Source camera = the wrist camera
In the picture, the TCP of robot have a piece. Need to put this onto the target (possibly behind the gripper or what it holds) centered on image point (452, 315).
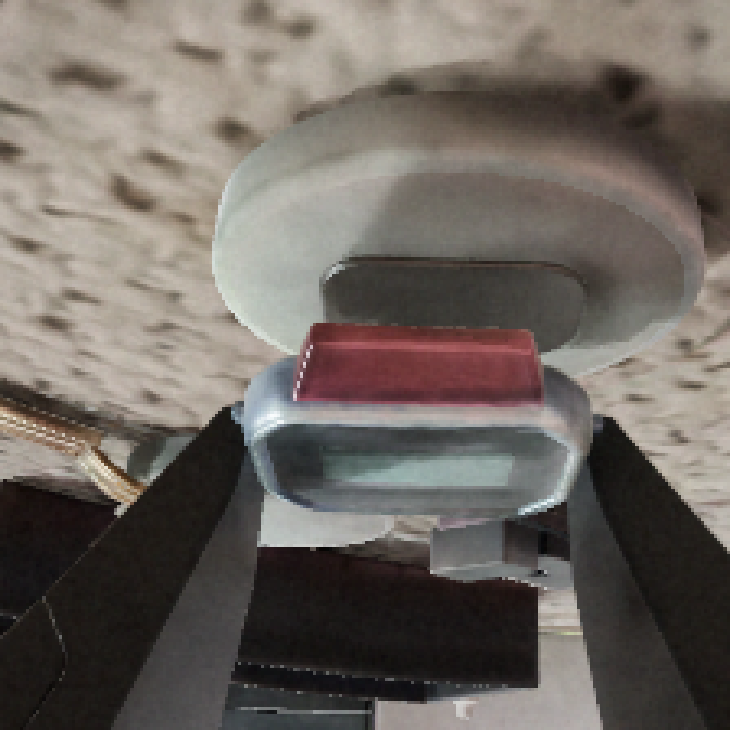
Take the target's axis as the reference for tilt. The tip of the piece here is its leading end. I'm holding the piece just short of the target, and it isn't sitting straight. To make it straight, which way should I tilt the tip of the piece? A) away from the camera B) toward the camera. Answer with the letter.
B
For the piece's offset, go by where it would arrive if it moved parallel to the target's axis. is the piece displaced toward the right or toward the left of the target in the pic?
toward the left
